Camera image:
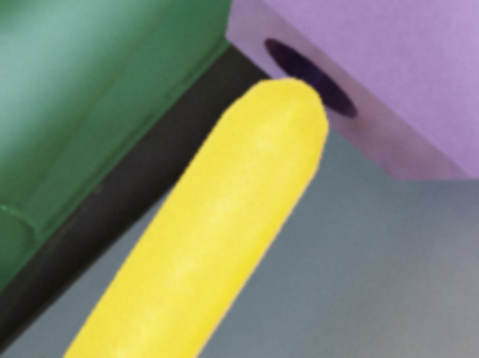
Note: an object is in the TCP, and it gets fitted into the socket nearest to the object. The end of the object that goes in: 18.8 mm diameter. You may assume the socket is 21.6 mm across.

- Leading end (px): x=304, y=90
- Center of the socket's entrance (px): x=310, y=79
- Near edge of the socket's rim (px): x=319, y=67
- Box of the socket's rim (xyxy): [263, 38, 358, 118]
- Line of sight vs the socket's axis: 77 deg
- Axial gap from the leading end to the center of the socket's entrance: 2.3 mm
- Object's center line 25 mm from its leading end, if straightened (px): x=215, y=198
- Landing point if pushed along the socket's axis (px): x=312, y=81

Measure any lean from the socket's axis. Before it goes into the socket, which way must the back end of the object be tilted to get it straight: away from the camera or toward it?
The back end must be tilted 8° away from the camera.

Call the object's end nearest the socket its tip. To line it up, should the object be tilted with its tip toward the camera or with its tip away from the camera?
Tilt it 8° with its tip toward the camera.

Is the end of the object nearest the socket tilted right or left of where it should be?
left
